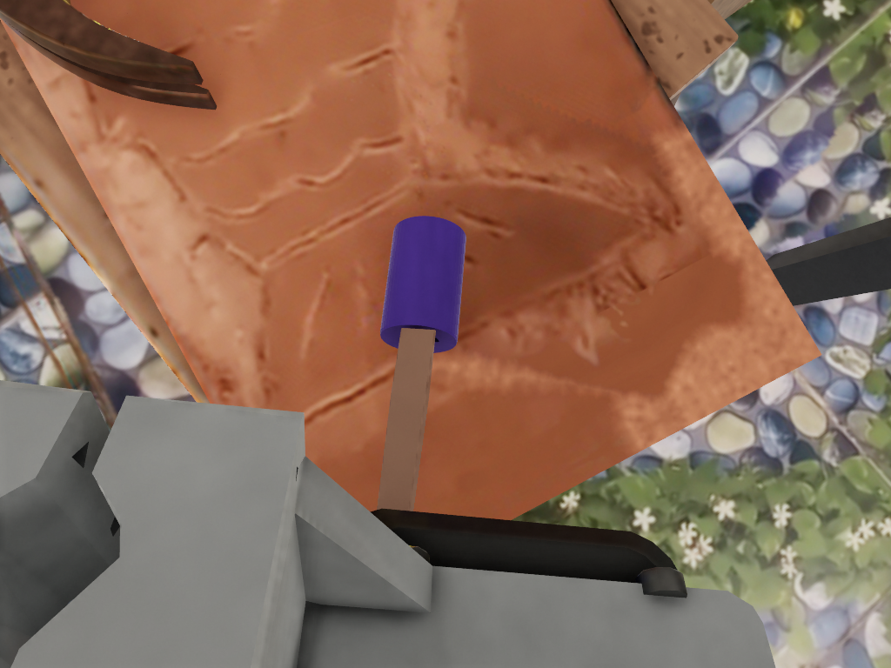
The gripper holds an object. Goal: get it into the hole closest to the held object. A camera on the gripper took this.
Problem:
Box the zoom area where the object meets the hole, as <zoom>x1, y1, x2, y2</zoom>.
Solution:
<zoom>310, 260, 520, 470</zoom>
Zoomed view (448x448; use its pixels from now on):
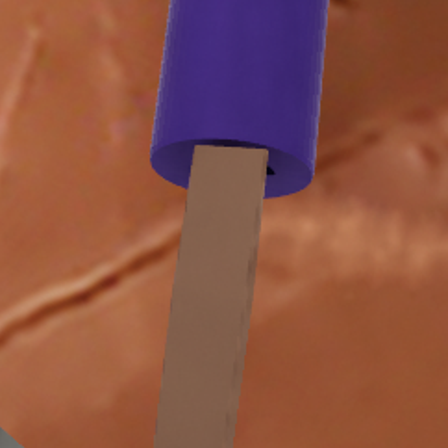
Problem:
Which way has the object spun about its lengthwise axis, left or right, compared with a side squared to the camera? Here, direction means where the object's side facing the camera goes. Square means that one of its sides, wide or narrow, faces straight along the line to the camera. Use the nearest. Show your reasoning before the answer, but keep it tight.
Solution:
Across its leading end, its midline runs from (194, 145) to (268, 150)
Square to the camera, that would run from (192, 142) to (269, 152)
So it's rolled about 19° left
So: left
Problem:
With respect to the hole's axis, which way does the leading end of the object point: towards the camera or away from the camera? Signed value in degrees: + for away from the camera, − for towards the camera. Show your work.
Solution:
If it were straight, the object would be seen about 68° from end-on
It's seen about 78° from end-on
Its tail end leans 78 - 68 = 10° away from the camera, so its leading end points towards the camera
So: -10
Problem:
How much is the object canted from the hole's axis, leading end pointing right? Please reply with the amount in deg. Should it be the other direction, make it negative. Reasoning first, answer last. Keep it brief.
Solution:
Leading end at (231, 147)
20 mm back along its center line: (206, 342)
If it were straight, that would be at (210, 337)
The difference has a component of 3.8 px left
At about 10.14 px/mm, that's 3.8 / 10.14 = 0.4 mm
Its tail end leans asin(0.4 / 20) = 1° that way, so its leading end points right
So: 1
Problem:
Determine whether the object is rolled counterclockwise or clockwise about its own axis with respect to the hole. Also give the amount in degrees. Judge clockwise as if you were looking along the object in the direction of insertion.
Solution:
clockwise, 6°
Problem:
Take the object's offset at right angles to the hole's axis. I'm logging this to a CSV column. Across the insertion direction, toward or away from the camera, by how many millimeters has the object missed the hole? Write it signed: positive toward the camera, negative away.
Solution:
8.3
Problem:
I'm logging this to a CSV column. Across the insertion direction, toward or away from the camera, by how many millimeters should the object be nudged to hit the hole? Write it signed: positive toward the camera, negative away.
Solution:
-8.3
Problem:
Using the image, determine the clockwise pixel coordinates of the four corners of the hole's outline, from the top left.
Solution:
(185, 166), (265, 161), (277, 174), (199, 178)
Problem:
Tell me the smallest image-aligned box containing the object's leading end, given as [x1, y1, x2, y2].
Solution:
[193, 144, 269, 151]
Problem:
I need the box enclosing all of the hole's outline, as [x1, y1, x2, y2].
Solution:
[185, 161, 277, 178]
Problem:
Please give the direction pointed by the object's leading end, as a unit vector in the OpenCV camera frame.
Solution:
[0.12, -0.97, 0.20]
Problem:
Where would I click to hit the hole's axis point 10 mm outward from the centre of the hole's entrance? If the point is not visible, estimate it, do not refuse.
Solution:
(221, 258)
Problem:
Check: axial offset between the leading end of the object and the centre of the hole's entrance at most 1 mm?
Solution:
yes
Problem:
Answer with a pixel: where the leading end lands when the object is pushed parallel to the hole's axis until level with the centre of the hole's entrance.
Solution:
(232, 141)
